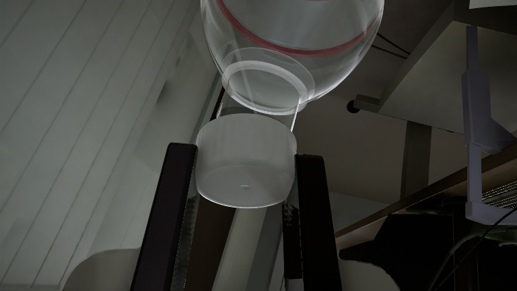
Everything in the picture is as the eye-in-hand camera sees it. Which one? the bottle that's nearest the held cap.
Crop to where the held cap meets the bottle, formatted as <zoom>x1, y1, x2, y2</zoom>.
<zoom>120, 0, 400, 280</zoom>
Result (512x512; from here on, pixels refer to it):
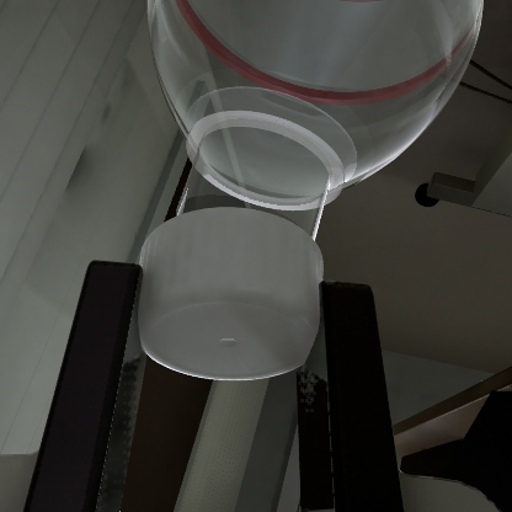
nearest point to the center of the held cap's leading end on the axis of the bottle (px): (228, 282)
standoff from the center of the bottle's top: 22.0 mm

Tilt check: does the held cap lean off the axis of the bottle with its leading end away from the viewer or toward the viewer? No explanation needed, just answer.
away

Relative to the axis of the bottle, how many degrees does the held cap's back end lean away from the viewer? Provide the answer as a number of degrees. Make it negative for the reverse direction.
-15.5
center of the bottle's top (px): (263, 170)
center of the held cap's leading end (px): (232, 267)
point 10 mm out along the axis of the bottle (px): (247, 218)
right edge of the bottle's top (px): (340, 194)
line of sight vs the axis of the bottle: 59.2°
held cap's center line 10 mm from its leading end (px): (229, 324)

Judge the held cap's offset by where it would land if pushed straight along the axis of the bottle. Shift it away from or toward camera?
Away
